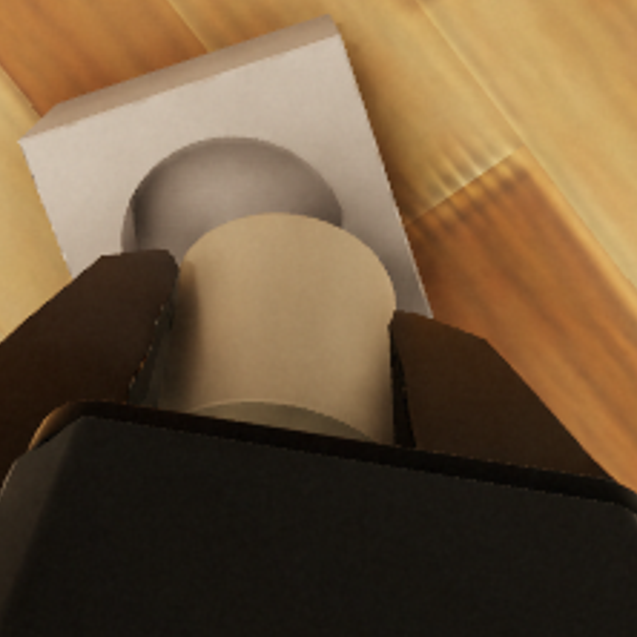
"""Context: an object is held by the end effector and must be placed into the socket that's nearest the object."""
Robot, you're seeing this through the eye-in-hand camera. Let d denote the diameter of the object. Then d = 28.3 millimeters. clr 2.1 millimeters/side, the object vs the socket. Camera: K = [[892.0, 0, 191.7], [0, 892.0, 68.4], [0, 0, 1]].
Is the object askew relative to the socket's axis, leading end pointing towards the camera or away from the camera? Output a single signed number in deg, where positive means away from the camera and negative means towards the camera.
-17.8
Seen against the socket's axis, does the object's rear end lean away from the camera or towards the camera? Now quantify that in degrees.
17.8° away
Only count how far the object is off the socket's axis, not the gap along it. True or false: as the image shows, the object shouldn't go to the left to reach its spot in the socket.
False
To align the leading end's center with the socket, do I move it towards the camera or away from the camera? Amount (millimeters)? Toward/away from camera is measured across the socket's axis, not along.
1.9 mm towards
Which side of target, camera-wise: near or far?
Far.
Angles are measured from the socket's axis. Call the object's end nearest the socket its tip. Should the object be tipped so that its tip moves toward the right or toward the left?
Its tip should move toward the left.
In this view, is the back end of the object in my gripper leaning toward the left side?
Yes
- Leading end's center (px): (282, 299)
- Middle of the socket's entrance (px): (233, 246)
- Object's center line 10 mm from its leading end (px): (278, 357)
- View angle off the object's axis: 42.7°
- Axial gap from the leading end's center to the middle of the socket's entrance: 12.0 mm
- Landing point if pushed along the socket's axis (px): (281, 262)
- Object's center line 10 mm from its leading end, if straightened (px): (283, 336)
